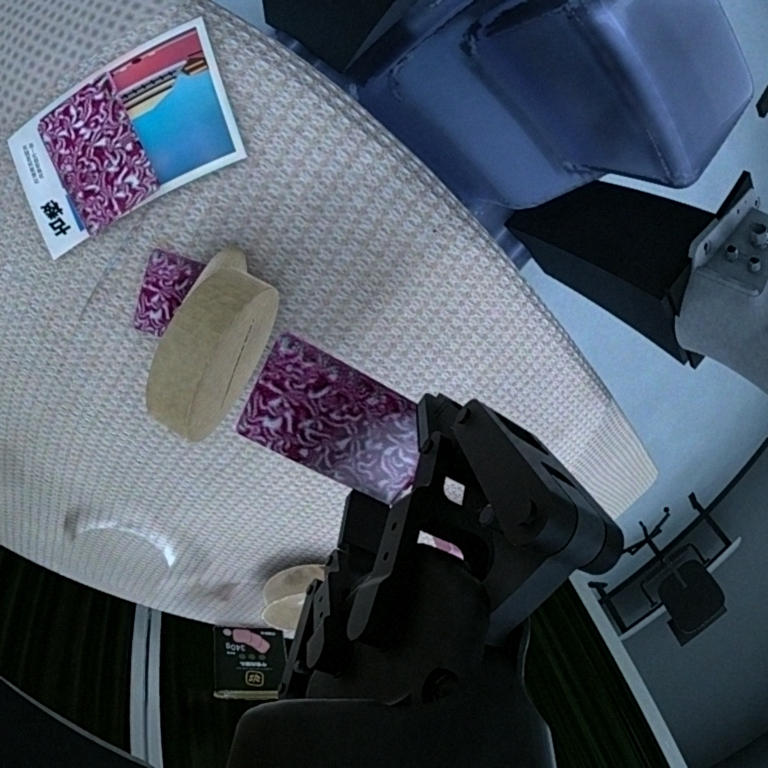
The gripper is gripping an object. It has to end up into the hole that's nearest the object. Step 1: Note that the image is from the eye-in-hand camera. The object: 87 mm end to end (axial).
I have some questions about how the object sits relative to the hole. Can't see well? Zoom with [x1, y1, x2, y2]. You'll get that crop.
[80, 140, 500, 560]
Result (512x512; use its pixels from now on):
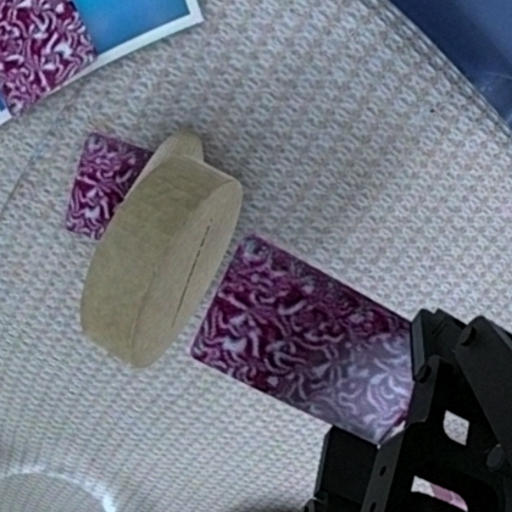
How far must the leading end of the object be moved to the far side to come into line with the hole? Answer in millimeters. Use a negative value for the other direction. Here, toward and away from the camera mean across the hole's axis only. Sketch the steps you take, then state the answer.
Leading end at [213, 297], hole at [189, 276]
Gap along the axis ≈ 20.2 mm
Pushed straight in, it lands at [166, 270]
Its miss has a component of 23.1 px to the near side
Scale that way ≈ 0.68 px/mm
Offset = 23.1 / 0.68 = 34.0 mm
So: 34.0
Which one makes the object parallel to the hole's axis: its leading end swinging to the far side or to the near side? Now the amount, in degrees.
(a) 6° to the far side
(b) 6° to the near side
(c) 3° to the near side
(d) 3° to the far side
a
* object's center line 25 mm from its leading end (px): [275, 330]
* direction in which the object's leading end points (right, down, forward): [-0.85, -0.47, -0.22]
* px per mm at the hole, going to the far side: 0.6
